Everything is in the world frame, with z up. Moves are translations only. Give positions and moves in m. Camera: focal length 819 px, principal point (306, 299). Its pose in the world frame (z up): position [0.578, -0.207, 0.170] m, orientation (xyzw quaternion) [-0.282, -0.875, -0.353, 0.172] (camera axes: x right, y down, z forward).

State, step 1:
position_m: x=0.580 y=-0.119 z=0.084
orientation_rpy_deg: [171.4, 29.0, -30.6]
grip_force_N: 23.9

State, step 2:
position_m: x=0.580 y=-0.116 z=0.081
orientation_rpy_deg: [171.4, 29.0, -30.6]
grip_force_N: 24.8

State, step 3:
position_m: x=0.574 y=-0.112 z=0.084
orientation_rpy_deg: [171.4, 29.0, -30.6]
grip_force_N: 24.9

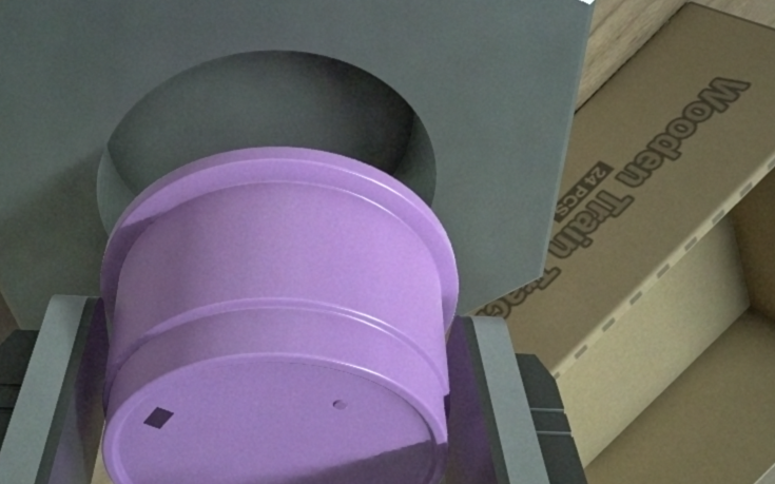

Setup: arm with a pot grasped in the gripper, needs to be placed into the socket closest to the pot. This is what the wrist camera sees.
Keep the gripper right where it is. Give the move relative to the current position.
x=0.000 y=0.000 z=0.000
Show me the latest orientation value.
[171.4, 29.0, -30.6]
